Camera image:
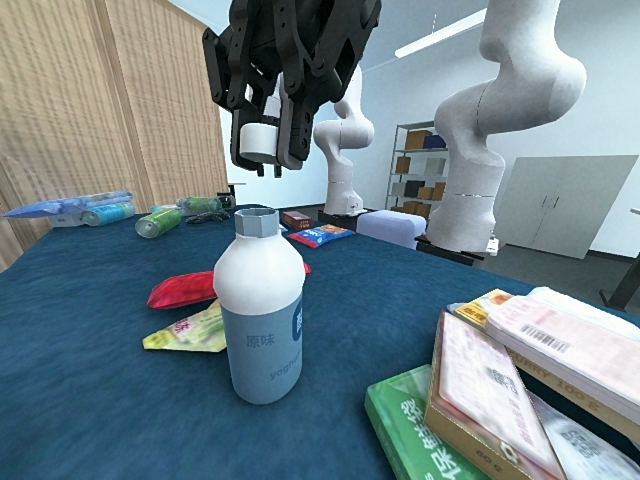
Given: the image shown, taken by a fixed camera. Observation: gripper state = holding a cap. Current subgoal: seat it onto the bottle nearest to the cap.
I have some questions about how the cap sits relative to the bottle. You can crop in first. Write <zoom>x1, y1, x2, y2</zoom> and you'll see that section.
<zoom>200, 100, 350, 250</zoom>
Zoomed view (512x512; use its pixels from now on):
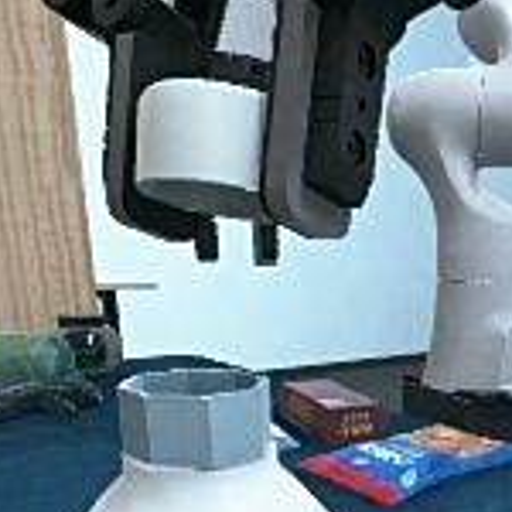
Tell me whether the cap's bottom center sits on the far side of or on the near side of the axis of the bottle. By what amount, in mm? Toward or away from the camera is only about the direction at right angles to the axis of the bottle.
Hard to tell from this view: somewhere between 7.0 mm to the far side and 23.0 mm to the far side. I'd look again from closer, or from another side.
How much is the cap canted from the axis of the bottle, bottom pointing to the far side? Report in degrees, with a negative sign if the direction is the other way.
-8
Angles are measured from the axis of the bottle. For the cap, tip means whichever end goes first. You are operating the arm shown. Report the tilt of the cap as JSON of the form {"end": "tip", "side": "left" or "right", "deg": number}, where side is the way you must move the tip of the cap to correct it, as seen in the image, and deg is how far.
{"end": "tip", "side": "right", "deg": 7}
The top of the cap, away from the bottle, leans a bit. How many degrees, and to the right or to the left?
7° to the right
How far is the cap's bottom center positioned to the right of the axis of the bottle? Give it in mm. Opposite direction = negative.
8.6
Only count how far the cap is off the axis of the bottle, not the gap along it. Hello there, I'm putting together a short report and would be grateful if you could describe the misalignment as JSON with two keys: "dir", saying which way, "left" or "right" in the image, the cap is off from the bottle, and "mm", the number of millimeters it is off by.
{"dir": "right", "mm": 8.6}
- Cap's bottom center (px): [226, 202]
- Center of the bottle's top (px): [196, 382]
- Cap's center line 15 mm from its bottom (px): [230, 127]
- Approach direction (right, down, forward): [-0.03, 0.94, 0.34]
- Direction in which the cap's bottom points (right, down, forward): [-0.10, 0.98, 0.17]
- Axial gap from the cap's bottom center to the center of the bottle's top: 35.5 mm
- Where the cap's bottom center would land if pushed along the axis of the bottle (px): [236, 368]
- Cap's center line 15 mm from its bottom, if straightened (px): [222, 123]
